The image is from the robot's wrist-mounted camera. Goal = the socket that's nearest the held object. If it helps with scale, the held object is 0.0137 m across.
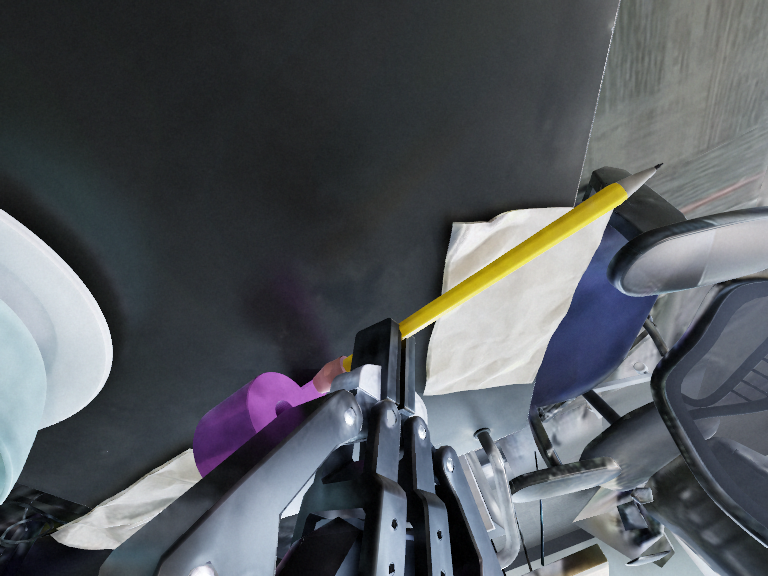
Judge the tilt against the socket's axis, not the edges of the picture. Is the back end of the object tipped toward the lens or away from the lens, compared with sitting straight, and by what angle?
Toward the lens, 9.2°

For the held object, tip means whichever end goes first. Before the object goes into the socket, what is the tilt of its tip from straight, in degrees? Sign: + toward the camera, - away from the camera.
-9.2°

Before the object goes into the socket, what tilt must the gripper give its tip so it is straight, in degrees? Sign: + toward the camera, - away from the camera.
+9.2°

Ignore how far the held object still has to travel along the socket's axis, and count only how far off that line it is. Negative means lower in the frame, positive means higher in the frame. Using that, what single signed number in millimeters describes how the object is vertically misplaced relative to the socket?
+2.8 mm

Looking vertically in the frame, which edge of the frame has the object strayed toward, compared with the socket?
The top edge

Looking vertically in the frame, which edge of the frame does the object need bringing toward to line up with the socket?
The bottom edge
